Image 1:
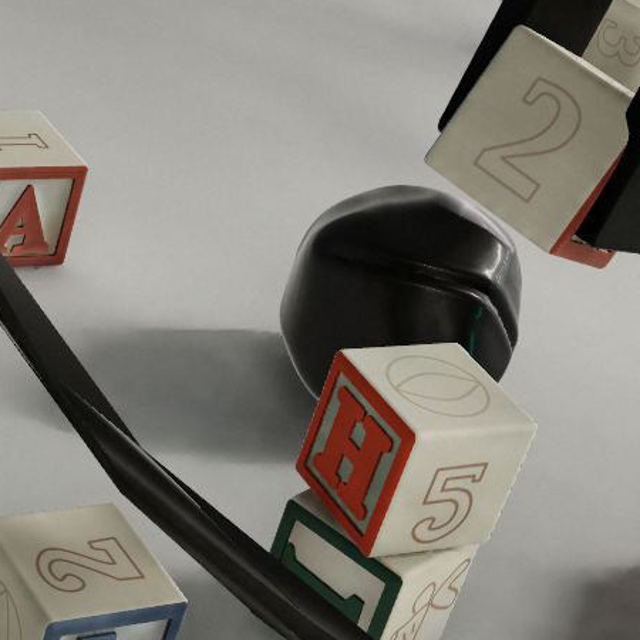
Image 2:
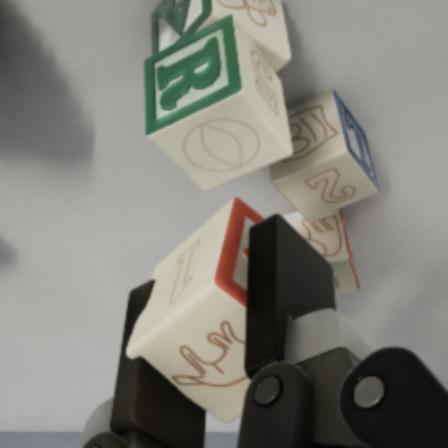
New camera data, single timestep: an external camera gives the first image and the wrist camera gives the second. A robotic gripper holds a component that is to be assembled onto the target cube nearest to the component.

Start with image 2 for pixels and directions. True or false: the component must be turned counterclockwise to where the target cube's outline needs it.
False
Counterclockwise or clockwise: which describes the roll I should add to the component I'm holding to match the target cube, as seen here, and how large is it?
Clockwise, 20°.
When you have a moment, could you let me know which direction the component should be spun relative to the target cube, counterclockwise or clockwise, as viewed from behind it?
Clockwise
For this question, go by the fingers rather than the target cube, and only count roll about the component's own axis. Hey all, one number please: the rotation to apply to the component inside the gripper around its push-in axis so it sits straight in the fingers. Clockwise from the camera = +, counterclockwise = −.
11°
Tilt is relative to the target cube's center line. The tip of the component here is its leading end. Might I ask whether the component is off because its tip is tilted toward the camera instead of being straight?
No
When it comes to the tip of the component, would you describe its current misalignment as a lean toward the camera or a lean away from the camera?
Away
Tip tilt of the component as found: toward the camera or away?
As found, the tip is tilted 19° away from the camera.
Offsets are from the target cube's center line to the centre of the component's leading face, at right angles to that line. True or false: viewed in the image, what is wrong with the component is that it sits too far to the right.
True
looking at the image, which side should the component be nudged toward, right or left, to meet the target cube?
left
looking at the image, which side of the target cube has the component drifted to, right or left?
right
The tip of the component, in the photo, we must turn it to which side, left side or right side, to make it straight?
left
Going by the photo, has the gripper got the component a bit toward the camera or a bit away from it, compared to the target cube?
A bit toward the camera, 1 mm.
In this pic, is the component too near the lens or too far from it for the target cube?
Too near
